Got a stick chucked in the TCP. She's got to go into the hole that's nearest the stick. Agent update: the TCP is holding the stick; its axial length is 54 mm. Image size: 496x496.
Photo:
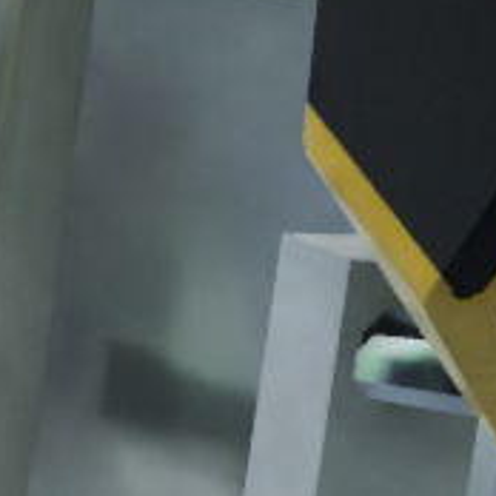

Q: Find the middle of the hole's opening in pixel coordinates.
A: (395,350)
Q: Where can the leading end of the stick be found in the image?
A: (382,367)
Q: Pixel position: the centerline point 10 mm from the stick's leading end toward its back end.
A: (425,374)
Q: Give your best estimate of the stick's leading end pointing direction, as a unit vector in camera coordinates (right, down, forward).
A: [-0.44, -0.05, 0.90]
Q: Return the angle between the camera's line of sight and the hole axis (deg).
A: 38
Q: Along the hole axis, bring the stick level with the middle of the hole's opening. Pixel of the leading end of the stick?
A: (363,359)
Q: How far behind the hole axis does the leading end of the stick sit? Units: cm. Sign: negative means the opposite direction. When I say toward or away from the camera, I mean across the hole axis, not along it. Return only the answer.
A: -0.4
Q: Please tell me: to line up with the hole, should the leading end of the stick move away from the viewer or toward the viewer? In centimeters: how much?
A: 0.4 cm away
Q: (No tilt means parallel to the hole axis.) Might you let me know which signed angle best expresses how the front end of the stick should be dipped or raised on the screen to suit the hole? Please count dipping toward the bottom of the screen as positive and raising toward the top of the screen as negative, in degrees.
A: -7°
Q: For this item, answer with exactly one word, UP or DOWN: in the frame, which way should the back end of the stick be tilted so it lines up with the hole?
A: DOWN
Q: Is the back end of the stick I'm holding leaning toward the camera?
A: Yes.
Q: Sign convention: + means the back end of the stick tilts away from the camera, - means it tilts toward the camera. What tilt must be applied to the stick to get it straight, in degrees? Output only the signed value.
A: +9
